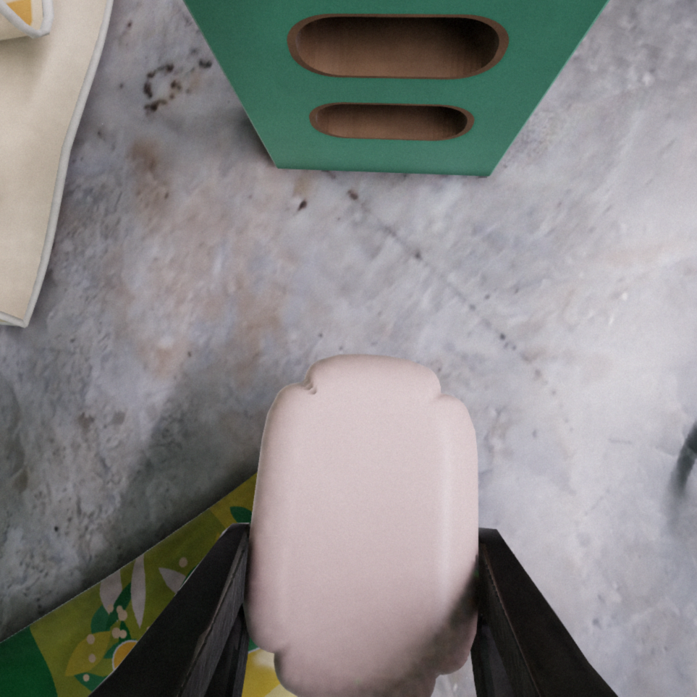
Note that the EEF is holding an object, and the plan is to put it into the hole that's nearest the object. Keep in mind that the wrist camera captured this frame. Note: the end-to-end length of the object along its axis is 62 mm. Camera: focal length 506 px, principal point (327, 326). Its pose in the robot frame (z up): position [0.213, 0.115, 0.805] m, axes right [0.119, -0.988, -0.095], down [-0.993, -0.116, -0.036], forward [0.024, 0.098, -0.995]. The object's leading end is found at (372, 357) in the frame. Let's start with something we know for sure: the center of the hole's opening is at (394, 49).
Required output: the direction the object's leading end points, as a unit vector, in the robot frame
[0.95, 0.05, -0.31]
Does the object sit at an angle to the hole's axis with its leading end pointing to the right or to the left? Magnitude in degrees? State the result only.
0°
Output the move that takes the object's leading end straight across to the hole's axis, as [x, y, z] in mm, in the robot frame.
[0.0, -0.3, 0.3]
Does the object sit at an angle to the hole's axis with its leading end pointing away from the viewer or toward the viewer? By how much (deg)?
away, 18°
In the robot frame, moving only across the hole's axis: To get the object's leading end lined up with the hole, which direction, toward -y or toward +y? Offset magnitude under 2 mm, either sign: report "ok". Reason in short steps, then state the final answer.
Move to the right ≈ 0.3 mm, along [0.05, -1.00, 0.00]
Move away from the viewer ≈ -0.3 mm, along [0.00, 0.00, -1.00]
y: 0.3 × -1.0 + -0.3 × 0.0 = -0.3 mm
=> ok
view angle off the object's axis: 74°
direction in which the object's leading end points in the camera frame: [0.09, -0.94, 0.33]
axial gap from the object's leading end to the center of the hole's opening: 65.5 mm
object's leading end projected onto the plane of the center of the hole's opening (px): (393, 50)
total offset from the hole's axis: 0.5 mm
